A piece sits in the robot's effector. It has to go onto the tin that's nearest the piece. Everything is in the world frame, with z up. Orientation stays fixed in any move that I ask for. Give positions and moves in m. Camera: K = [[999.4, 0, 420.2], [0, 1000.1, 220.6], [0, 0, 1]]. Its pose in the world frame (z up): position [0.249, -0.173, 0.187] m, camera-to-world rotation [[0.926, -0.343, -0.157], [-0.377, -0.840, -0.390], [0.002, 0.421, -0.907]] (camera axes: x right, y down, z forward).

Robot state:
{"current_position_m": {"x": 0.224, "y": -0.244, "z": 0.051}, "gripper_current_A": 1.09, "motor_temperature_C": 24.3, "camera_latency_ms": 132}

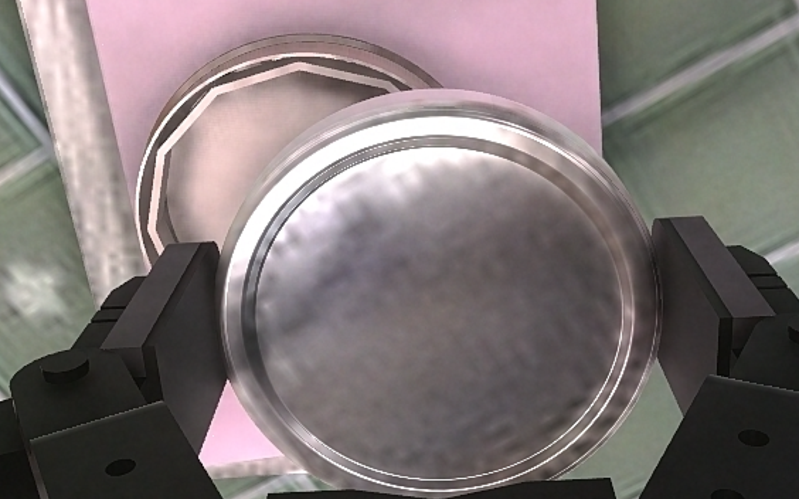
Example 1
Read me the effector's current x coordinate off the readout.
0.224
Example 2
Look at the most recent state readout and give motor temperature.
24.3 C
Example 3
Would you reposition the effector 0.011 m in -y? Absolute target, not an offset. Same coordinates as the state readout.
{"x": 0.224, "y": -0.255, "z": 0.051}
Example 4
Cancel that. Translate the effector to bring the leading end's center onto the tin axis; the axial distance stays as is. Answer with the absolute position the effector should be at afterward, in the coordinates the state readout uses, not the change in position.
{"x": 0.204, "y": -0.236, "z": 0.051}
